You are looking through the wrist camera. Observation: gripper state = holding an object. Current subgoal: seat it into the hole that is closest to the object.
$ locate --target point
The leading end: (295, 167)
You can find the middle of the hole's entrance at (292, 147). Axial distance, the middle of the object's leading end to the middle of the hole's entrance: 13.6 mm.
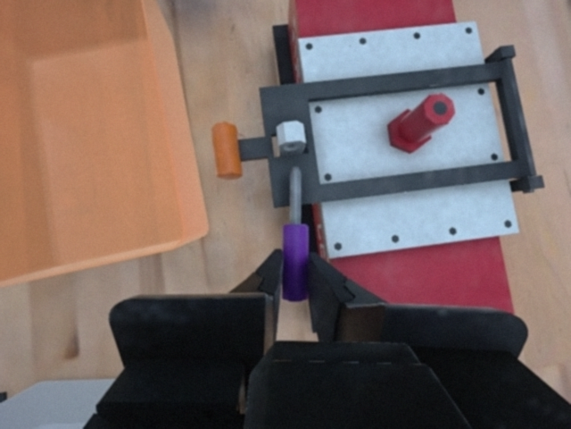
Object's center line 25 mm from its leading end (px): (295, 209)
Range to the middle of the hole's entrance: 12.3 cm
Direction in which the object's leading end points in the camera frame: [0.01, -0.99, 0.13]
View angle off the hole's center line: 67.8 deg
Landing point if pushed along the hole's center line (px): (292, 144)
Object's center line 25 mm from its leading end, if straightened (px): (301, 209)

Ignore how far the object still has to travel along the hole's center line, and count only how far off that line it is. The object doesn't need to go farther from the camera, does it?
Yes, it does.

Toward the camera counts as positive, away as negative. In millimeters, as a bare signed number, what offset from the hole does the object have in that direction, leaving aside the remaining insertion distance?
3

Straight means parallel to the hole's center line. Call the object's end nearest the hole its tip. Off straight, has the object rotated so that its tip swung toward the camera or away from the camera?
Away from the camera
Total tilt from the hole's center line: 9.1 deg
